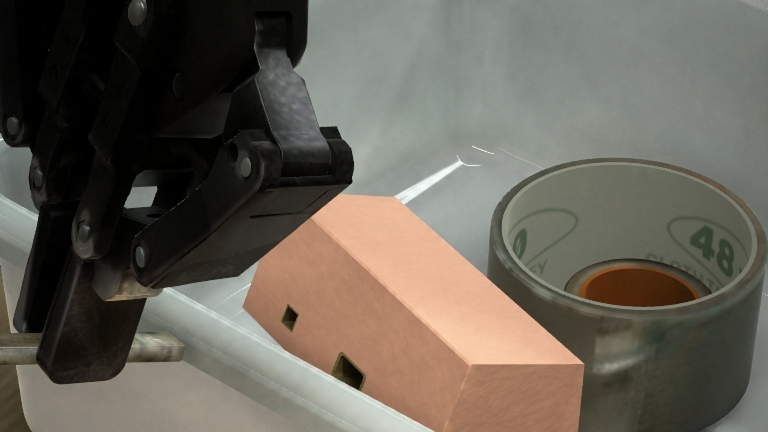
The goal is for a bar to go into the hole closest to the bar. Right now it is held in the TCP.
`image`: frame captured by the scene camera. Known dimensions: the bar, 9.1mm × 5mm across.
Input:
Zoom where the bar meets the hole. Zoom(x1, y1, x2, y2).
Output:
zoom(60, 22, 470, 432)
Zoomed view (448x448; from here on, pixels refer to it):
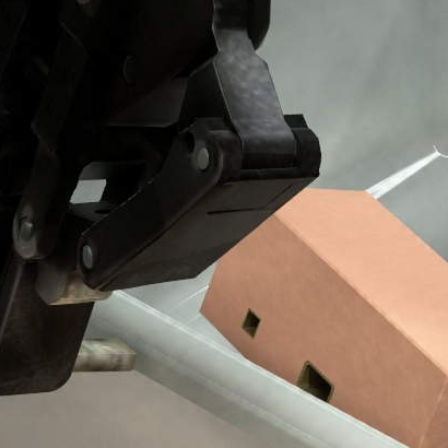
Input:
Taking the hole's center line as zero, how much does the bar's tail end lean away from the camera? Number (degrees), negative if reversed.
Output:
1
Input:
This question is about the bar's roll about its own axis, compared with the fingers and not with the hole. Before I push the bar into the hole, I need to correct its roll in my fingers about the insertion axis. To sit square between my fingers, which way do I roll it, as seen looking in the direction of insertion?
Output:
Clockwise
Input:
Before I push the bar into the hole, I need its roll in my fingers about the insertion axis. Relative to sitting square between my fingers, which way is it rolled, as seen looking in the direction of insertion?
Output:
Counterclockwise
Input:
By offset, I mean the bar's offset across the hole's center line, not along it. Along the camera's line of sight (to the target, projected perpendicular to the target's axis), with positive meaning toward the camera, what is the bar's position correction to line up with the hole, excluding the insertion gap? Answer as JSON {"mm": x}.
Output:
{"mm": -4.5}
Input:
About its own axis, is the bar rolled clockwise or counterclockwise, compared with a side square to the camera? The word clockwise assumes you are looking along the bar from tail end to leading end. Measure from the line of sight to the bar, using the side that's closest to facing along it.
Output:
clockwise
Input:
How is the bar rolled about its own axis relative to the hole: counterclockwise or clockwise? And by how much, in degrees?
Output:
7 degrees counterclockwise
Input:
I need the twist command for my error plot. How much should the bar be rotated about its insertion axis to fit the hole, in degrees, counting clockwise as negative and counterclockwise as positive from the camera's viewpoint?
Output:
-7°
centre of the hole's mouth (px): (315, 386)
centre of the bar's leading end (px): (125, 354)
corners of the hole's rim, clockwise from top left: (307, 362), (332, 386), (322, 411), (298, 387)
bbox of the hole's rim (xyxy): [298, 362, 332, 411]
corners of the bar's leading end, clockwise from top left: (118, 336), (138, 353), (133, 372), (113, 355)
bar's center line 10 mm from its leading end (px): (90, 355)
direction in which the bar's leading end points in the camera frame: [0.77, 0.02, 0.64]
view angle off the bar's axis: 55 degrees
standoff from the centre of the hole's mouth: 61.2 mm
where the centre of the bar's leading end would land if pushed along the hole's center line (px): (326, 355)
